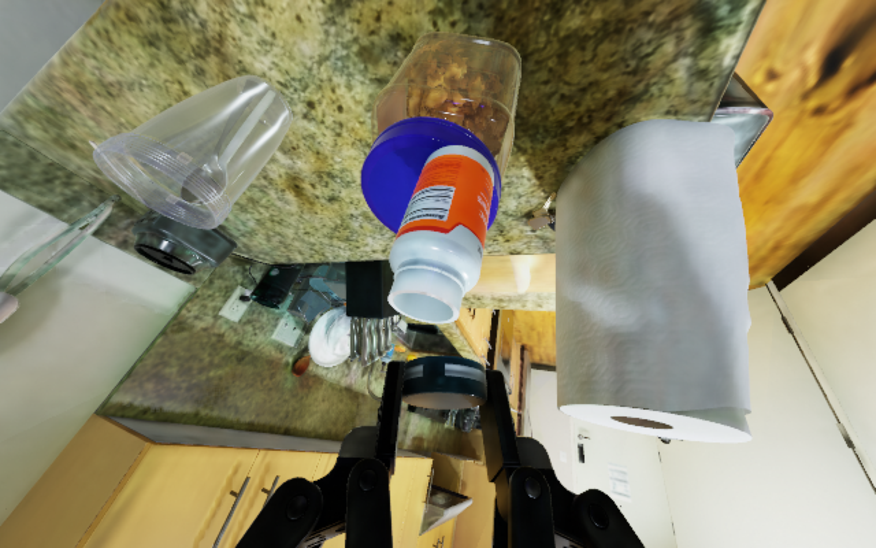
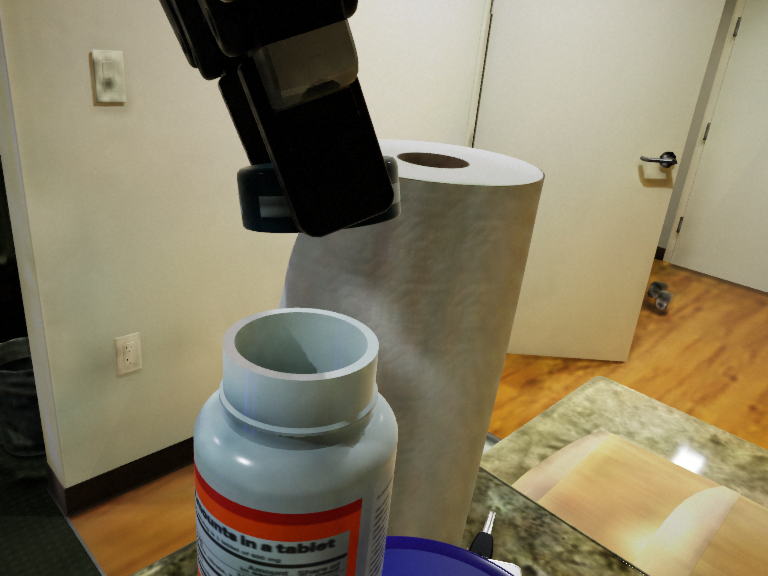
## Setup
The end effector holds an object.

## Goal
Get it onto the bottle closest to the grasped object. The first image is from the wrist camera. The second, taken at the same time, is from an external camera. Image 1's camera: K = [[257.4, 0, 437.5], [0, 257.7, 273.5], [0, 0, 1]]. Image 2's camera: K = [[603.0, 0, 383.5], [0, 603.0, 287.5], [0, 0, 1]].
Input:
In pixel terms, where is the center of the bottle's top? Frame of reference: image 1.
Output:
[423, 308]

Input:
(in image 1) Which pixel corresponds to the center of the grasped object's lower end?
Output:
[443, 369]

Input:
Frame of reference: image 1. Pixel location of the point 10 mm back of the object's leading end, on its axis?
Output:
[443, 392]

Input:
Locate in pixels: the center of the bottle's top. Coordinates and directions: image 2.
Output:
[302, 339]

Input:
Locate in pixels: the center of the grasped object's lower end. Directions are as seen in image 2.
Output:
[322, 219]

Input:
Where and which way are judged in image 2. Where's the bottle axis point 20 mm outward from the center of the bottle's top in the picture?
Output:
[305, 260]

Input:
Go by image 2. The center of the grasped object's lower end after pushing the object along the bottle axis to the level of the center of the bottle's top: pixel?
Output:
[317, 308]

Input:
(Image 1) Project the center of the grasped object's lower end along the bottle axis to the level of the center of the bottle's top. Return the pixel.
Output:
[453, 321]

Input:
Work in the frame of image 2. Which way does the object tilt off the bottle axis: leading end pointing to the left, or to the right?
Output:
right

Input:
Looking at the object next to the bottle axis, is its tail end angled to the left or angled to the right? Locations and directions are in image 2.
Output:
left

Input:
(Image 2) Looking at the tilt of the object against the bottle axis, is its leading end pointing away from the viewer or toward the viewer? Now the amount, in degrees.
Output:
toward, 8 degrees

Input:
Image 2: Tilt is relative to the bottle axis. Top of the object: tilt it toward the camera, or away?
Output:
Toward

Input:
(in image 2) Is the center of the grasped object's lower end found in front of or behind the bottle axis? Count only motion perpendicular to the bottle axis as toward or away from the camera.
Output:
behind

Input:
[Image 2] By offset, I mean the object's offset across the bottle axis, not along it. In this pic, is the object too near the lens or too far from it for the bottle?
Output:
Too far

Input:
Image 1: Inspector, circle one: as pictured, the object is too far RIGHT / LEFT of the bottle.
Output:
Right
